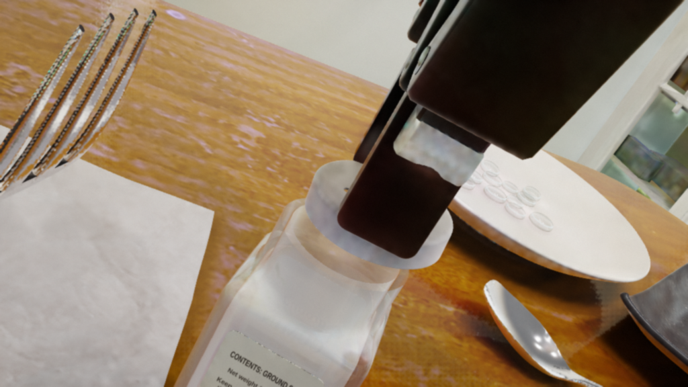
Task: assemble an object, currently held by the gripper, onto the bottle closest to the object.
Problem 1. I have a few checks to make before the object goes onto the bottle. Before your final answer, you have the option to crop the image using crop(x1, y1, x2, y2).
crop(220, 87, 520, 387)
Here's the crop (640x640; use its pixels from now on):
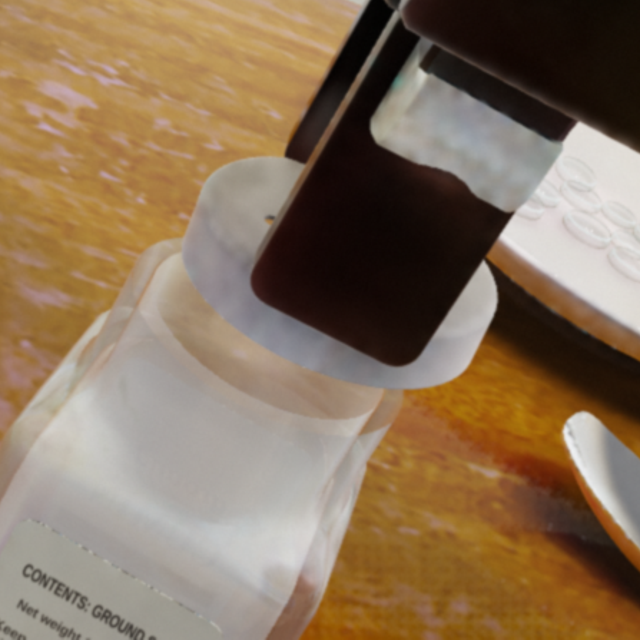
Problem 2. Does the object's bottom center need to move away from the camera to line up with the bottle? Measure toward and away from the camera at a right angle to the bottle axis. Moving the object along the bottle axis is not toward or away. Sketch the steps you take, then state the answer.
Bottom at [328, 292], bottle at [270, 330]
Gap along the axis ≈ 2.9 mm
Pushed straight on, it lands at [318, 309]
Its miss has a component of 42.6 px away from the camera
Scale that way ≈ 3.67 px/mm
Offset = 42.6 / 3.67 = 11.6 mm
So: no
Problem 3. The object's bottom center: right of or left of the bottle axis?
right
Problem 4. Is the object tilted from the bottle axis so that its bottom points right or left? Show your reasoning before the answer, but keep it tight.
Bottom at [328, 292]
10 mm back along its center line: [356, 228]
If it were straight, that would be at [365, 232]
The difference has a component of 9.0 px left
At about 7.88 px/mm, that's 9.0 / 7.88 = 1.1 mm
Its top leans asin(1.1 / 10) = 6° that way, so its bottom points right
So: right
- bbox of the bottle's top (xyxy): [130, 238, 404, 435]
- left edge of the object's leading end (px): [189, 228]
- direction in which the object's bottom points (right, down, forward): [-0.33, 0.83, 0.44]
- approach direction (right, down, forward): [-0.44, 0.79, 0.43]
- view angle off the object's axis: 62°
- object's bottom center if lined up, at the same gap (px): [280, 312]
